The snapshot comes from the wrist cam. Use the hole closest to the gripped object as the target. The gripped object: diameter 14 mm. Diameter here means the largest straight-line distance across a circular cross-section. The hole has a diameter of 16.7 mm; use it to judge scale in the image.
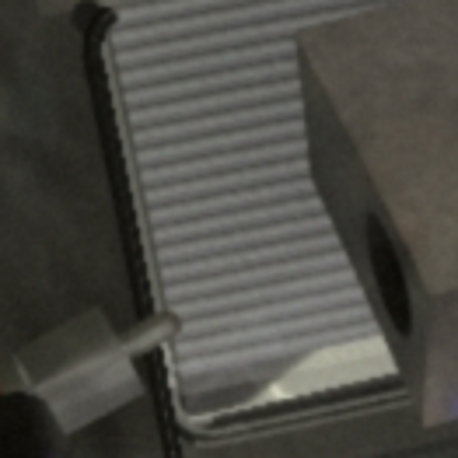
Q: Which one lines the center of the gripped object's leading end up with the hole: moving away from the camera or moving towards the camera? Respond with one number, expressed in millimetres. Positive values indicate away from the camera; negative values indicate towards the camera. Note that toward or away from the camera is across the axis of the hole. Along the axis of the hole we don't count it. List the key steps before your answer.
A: Leading end at (180,317), hole at (387,275)
Gap along the axis ≈ 27.6 mm
Pushed straight in, it lands at (386,254)
Its miss has a component of 5.0 px towards the camera
Scale that way ≈ 1.66 px/mm
Offset = 5.0 / 1.66 = 3.0 mm
Final answer: 3.0

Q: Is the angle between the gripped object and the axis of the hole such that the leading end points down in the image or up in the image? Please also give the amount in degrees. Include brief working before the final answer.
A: Leading end at (180,317)
10 mm back along its center line: (109,355)
If it were straight, that would be at (103,341)
The difference has a component of 16.0 px down in the image
At about 8.01 px/mm, that's 16.0 / 8.01 = 2.0 mm
Its tail end leans asin(2.0 / 10) = 12° that way, so its leading end points up in the image
Final answer: 12° up
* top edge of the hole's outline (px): (368,212)
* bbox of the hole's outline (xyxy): [365, 212, 411, 337]
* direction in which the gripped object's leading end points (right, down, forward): [0.88, -0.47, -0.04]
